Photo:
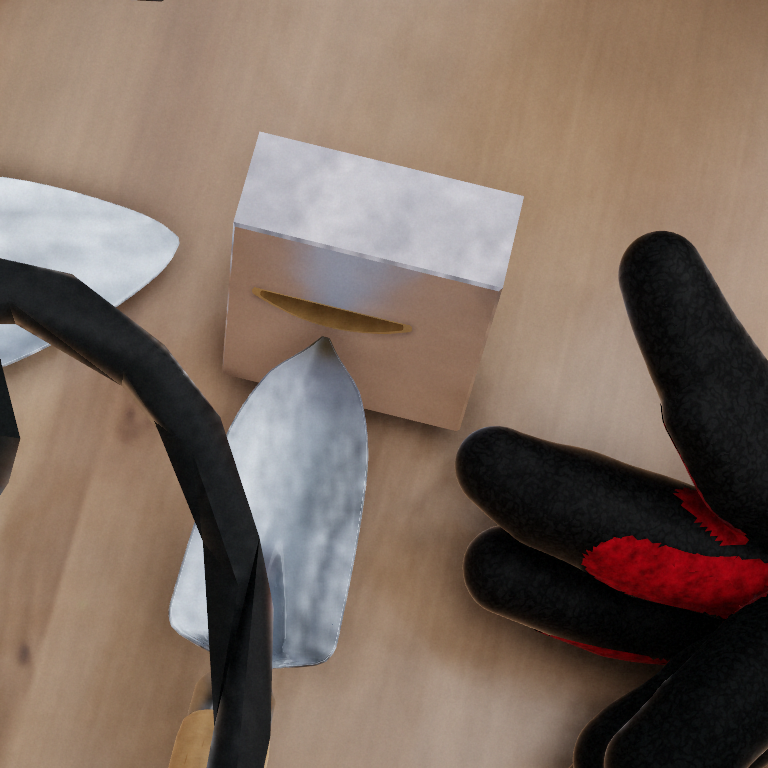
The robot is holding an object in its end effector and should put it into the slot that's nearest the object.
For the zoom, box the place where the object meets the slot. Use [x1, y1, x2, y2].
[110, 240, 580, 710]
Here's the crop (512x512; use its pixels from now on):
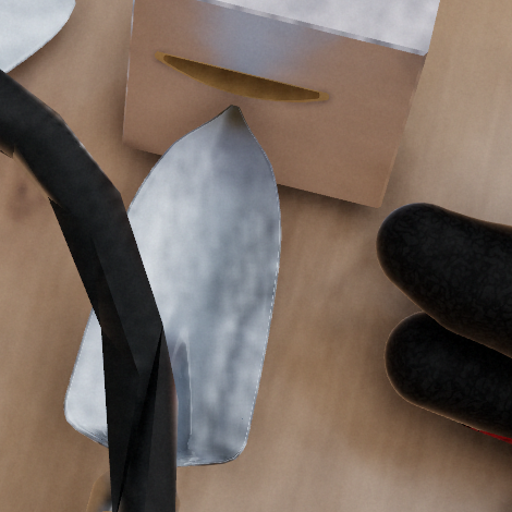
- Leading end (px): (235, 105)
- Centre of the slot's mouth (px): (240, 83)
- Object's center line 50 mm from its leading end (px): (172, 350)
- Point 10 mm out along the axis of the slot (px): (227, 133)
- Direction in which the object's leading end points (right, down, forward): [0.20, -0.84, 0.50]
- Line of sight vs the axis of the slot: 64°
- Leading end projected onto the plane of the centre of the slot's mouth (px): (236, 99)
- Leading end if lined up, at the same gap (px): (238, 90)
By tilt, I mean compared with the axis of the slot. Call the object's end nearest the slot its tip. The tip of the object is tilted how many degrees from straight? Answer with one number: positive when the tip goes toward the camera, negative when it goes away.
-5°
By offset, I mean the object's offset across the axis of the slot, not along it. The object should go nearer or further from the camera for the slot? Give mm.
Nearer, 6.4 mm.
